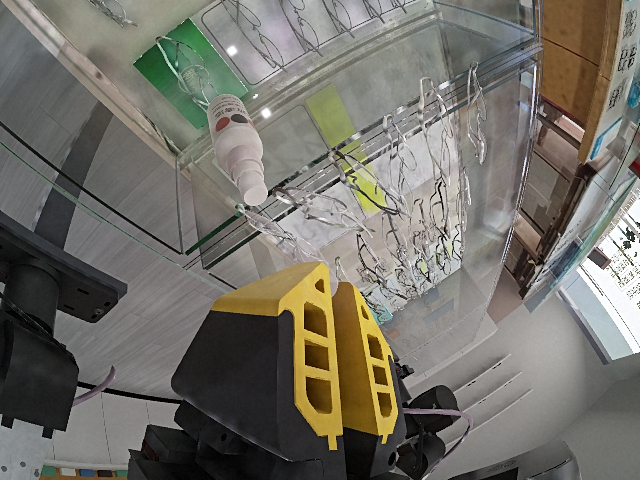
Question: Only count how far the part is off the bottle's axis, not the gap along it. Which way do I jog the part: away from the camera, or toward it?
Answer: toward
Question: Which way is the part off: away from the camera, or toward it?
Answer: away
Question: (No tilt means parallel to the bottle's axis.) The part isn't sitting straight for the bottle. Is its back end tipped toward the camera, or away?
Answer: Toward
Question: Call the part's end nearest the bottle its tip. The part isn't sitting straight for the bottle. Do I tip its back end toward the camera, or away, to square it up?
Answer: Away
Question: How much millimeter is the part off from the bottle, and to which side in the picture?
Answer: 8.9 mm to the right
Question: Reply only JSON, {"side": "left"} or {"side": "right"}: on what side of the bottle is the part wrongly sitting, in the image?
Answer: {"side": "right"}
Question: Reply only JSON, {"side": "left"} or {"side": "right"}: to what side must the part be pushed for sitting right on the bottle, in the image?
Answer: {"side": "left"}
